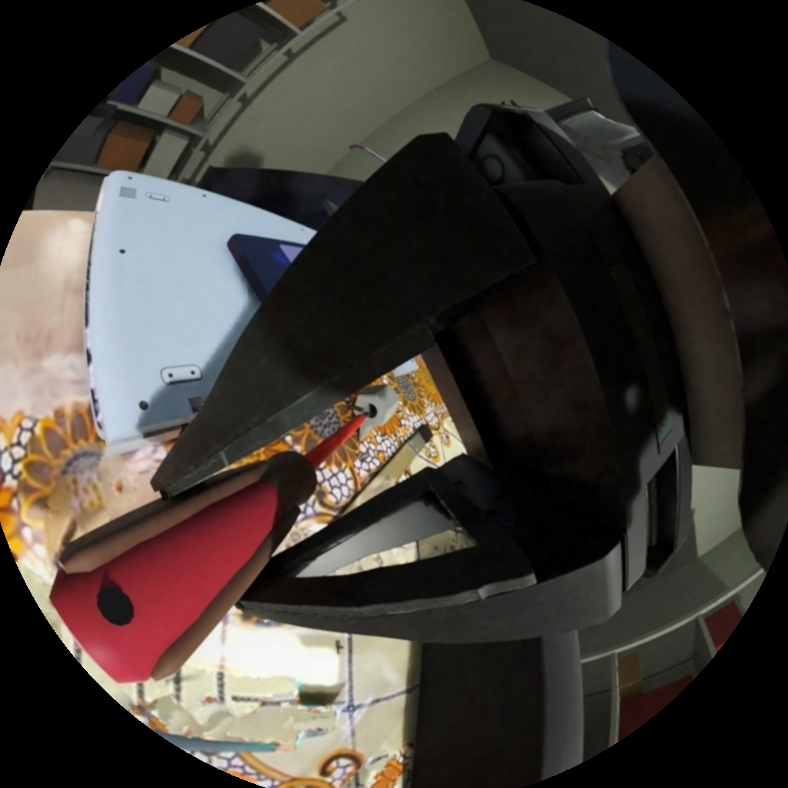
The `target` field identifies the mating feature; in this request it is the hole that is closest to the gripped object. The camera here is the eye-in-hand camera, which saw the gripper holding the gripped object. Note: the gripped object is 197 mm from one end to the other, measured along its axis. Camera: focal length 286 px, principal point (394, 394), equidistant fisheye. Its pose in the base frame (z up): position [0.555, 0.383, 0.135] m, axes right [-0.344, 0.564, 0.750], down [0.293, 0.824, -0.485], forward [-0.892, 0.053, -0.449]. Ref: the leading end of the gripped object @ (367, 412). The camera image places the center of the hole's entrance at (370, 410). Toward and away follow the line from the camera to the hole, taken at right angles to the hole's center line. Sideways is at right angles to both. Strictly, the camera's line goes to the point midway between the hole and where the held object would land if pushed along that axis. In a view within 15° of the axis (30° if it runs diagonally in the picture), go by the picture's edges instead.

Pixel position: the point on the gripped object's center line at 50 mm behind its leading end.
(344, 430)
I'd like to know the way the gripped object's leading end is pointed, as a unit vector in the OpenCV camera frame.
[0.17, -0.13, 0.98]
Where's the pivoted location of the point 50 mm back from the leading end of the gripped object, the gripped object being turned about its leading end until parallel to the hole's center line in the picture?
(330, 443)
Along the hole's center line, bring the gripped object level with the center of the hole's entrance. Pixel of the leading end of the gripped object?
(368, 412)
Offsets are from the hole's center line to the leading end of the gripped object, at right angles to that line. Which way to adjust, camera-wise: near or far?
Near.
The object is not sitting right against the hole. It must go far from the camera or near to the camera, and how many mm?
Near to the camera, by 1.7 mm.
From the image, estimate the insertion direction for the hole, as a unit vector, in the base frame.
[-1.00, 0.00, 0.00]
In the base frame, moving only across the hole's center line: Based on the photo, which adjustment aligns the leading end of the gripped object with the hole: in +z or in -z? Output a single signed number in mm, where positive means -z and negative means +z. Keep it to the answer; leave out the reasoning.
-1.6
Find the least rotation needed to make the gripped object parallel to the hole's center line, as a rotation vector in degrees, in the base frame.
[0, 14, 2]
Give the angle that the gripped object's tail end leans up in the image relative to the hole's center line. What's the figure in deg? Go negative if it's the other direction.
1
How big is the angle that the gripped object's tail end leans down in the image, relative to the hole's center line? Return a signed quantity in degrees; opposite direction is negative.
-1
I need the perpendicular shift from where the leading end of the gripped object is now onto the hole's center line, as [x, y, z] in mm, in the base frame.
[0.0, -0.2, 1.6]
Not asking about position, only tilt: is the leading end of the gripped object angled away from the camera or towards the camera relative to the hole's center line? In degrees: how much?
Away, 14 degrees
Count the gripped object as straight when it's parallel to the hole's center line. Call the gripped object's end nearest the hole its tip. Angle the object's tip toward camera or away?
toward
